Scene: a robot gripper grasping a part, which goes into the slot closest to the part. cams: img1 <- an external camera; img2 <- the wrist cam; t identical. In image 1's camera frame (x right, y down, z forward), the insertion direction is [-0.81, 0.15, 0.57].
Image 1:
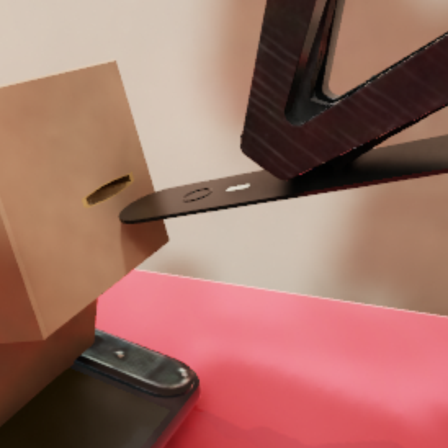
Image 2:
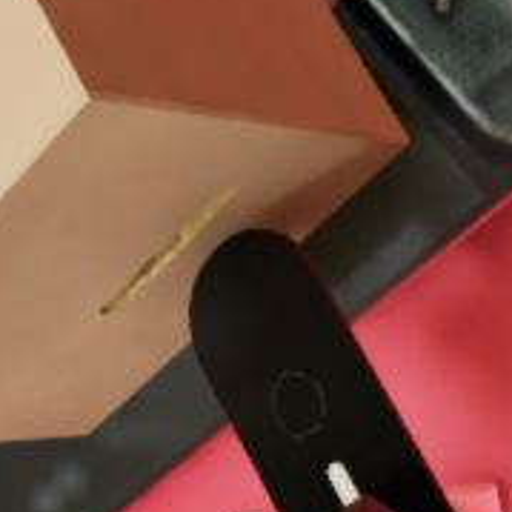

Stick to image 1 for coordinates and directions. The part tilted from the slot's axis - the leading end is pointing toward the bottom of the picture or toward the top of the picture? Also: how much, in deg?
1.0° up
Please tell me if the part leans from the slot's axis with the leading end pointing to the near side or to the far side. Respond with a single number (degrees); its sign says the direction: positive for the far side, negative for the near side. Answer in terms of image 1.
+0.5
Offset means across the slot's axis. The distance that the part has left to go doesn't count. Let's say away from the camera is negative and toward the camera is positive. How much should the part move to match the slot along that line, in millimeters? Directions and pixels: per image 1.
+3.2 mm
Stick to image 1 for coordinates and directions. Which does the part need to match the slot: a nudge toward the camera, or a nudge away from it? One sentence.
It needs a nudge toward the camera.
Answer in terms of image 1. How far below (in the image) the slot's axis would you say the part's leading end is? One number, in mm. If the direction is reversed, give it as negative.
+5.0
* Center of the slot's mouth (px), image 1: (109, 189)
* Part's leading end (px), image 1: (124, 210)
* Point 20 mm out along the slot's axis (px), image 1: (193, 171)
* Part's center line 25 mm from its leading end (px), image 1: (230, 191)
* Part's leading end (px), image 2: (218, 249)
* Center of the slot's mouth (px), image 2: (163, 256)
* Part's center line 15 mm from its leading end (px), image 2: (289, 378)
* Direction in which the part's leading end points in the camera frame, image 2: [-0.43, -0.85, 0.32]
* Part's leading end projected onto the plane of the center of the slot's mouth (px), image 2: (215, 243)
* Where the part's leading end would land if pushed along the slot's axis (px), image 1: (122, 211)
